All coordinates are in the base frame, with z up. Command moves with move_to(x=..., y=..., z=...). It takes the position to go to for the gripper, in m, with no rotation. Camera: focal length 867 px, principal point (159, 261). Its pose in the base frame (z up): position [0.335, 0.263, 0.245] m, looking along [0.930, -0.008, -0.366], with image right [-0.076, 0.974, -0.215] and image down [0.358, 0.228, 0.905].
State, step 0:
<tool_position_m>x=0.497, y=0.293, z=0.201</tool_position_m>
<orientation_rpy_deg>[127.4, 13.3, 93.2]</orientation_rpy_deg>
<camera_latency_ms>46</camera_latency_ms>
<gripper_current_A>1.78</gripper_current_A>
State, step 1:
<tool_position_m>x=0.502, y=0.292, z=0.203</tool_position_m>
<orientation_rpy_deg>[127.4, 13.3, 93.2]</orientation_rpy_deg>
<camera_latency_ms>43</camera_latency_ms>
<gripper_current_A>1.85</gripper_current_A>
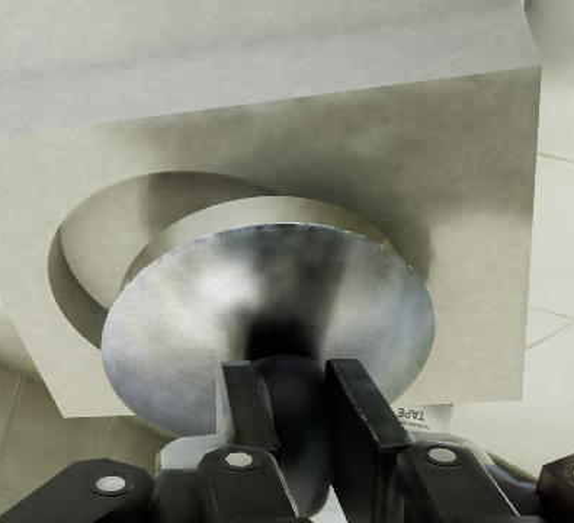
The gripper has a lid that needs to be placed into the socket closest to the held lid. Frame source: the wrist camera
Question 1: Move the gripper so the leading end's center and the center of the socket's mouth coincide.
move_to(x=0.522, y=0.277, z=0.194)
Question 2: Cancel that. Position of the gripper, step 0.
x=0.497, y=0.293, z=0.201
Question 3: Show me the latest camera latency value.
43 ms
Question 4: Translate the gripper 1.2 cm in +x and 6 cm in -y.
move_to(x=0.514, y=0.232, z=0.203)
